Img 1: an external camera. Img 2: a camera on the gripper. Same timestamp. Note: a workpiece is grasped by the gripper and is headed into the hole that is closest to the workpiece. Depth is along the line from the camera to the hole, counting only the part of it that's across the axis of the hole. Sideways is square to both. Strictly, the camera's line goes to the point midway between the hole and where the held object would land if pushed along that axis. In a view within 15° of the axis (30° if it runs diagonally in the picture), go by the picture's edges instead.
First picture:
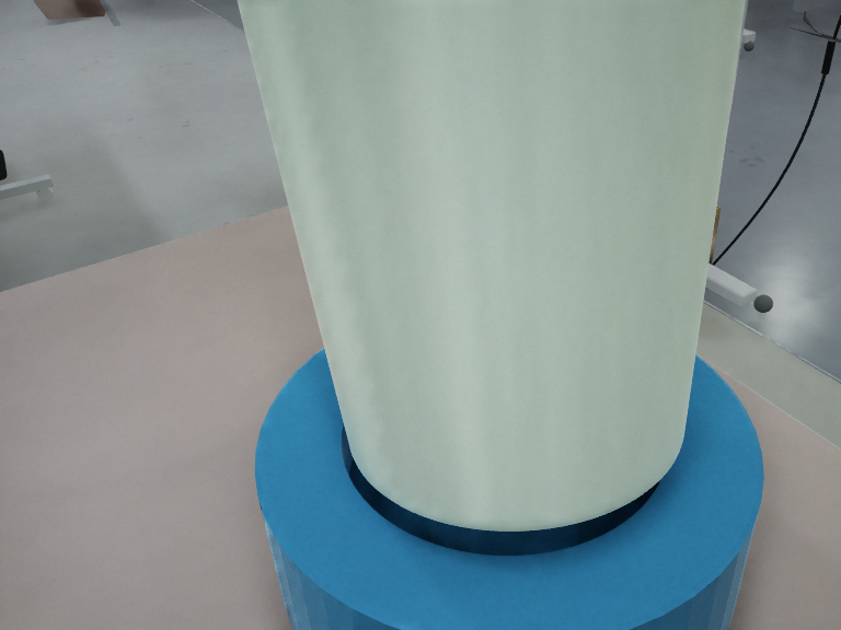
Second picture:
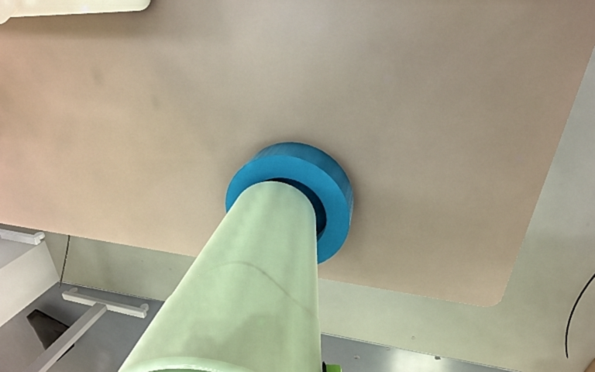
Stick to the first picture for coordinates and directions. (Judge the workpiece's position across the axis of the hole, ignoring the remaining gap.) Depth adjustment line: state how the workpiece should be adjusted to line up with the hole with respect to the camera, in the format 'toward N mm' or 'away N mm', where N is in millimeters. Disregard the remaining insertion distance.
away 6.8 mm
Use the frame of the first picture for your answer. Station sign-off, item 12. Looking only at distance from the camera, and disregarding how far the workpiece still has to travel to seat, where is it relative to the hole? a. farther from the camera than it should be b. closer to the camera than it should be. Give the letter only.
b
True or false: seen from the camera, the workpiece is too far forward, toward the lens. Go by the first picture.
True
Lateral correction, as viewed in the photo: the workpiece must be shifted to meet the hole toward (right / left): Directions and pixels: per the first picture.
Left
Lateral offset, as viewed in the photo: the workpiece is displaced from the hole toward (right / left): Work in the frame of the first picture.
Right
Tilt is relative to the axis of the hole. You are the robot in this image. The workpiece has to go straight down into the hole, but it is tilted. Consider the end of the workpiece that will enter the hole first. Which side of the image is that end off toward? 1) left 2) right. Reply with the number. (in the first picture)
2
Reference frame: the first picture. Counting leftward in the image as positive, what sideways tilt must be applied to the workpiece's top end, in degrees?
-3.5°
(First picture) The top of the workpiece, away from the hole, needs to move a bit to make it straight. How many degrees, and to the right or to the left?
3.5° to the right
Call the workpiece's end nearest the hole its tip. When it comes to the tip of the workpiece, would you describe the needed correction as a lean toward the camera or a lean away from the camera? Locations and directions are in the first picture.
Away
